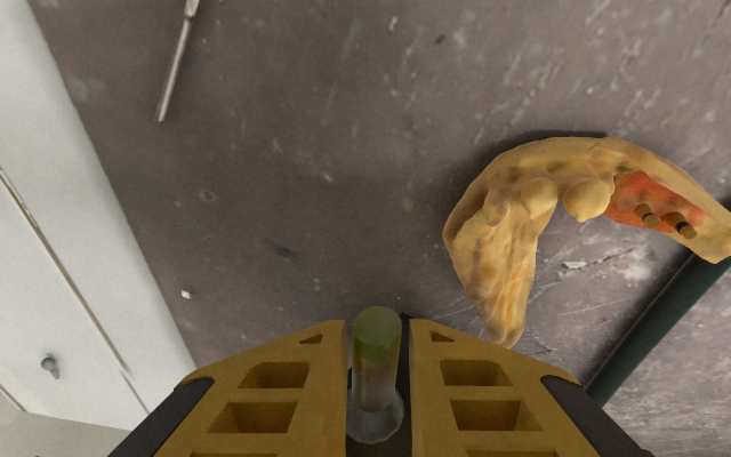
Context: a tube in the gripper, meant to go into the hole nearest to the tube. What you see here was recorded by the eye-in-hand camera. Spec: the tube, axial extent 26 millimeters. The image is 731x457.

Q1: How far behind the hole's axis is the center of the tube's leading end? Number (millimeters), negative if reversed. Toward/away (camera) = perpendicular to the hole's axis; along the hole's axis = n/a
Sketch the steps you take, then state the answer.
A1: Leading end at (373, 391), hole at (371, 409)
Gap along the axis ≈ 2.8 mm
Pushed straight in, it lands at (372, 397)
Its miss has a component of 11.7 px away from the viewer
Scale that way ≈ 3.51 px/mm
Offset = 11.7 / 3.51 = 3.3 mm
Answer: 3.3
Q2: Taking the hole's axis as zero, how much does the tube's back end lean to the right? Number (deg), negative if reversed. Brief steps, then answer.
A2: Leading end at (373, 391)
20 mm back along its center line: (375, 343)
If it were straight, that would be at (374, 343)
The difference has a component of 0.7 px to the right
At about 4.19 px/mm, that's 0.7 / 4.19 = 0.2 mm
Its back end leans asin(0.2 / 20) = 1° that way, so its leading end points to the left
Answer: 1
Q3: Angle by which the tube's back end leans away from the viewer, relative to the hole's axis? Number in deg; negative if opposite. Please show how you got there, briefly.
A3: If it were straight, the tube would be seen about 32° from end-on
It's seen about 32° from end-on
Its back end leans 32 - 32 = 0°
Answer: 0
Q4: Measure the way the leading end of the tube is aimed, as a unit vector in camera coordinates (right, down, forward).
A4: [-0.02, 0.82, 0.58]
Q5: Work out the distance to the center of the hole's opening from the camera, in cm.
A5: 11.4 cm
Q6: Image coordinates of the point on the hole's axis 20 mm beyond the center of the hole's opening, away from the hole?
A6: (373, 362)
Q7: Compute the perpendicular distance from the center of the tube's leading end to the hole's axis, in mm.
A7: 3.3 mm
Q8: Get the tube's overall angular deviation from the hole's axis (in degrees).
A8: 0 degrees
